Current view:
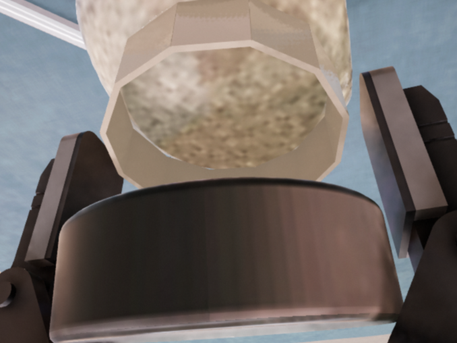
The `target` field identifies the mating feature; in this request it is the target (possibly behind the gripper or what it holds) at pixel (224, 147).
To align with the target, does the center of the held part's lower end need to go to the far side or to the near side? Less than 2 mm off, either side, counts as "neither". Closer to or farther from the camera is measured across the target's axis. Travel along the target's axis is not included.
Near side
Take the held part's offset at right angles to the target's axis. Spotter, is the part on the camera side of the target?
No
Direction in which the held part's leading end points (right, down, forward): [-0.06, -0.92, 0.39]
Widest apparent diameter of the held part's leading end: 320 px
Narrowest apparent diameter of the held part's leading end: 88 px
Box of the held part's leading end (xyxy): [60, 173, 379, 263]
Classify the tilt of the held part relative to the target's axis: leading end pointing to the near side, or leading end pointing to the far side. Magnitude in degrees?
Near side, 17°
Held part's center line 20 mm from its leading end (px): (228, 332)
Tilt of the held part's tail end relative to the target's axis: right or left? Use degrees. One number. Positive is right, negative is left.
4
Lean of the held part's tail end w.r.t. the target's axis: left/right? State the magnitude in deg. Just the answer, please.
Right, 4°
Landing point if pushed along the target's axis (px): (223, 160)
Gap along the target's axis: 21.0 mm
